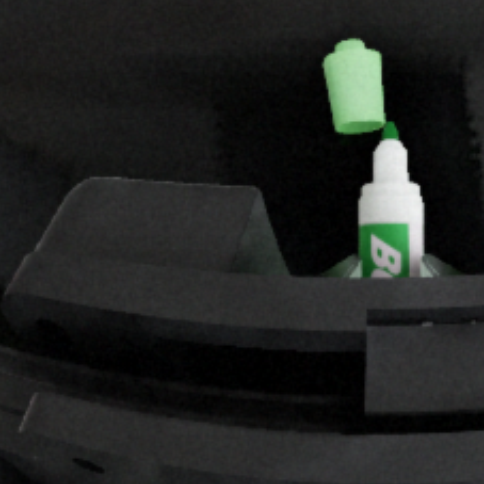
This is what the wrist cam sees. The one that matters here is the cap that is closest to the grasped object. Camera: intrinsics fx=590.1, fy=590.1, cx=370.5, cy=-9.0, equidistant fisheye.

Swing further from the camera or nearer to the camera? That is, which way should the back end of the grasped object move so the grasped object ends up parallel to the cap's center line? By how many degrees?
further, 1.8°
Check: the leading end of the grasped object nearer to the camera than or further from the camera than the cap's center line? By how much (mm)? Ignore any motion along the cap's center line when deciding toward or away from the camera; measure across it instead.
Can't tell exactly from this view: somewhere between 23.0 mm nearer and 11.0 mm nearer. A closer look or another angle would help.
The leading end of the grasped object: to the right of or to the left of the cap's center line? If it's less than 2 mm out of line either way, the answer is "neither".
right
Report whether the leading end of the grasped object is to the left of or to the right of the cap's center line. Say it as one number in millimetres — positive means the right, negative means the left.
9.1
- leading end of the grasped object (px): [390, 121]
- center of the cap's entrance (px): [360, 126]
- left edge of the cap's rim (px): [337, 129]
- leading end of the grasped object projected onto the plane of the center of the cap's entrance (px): [388, 111]
